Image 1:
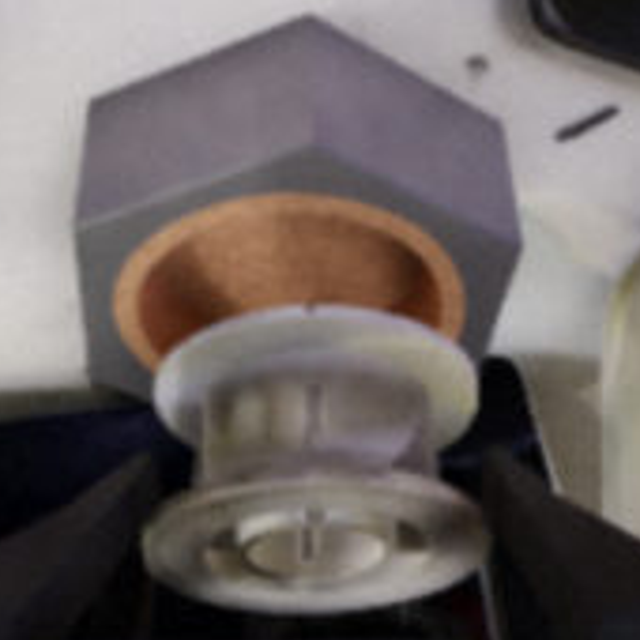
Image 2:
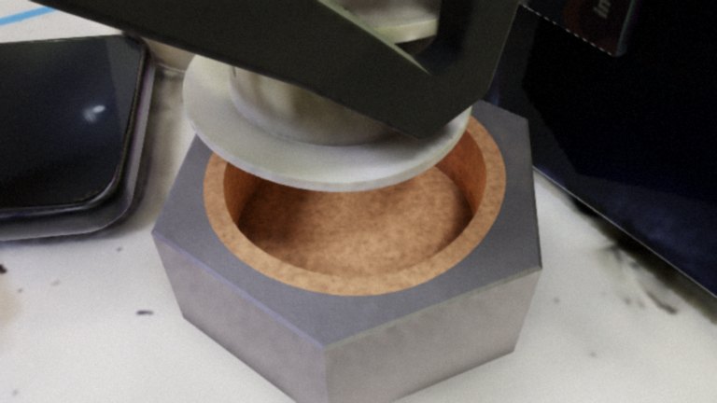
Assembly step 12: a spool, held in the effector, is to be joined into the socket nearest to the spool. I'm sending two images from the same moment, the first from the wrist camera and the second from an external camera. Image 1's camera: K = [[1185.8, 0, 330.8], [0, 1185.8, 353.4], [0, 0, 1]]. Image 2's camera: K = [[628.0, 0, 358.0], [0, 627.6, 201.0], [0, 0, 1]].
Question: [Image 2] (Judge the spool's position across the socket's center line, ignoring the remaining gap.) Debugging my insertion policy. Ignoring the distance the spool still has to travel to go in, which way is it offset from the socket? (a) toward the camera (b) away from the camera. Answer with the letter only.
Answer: b
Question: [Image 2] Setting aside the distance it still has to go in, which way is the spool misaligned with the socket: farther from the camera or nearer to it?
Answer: Farther
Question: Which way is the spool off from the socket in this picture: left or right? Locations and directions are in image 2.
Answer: left
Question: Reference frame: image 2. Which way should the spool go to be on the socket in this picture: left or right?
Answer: right
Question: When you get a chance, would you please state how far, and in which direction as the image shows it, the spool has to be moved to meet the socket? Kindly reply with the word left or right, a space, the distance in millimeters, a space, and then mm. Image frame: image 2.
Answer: right 4.8 mm
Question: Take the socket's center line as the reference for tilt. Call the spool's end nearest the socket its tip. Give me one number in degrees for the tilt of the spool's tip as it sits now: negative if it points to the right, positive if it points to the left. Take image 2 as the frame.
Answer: +5°
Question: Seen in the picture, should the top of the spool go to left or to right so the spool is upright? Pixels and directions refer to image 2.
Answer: left
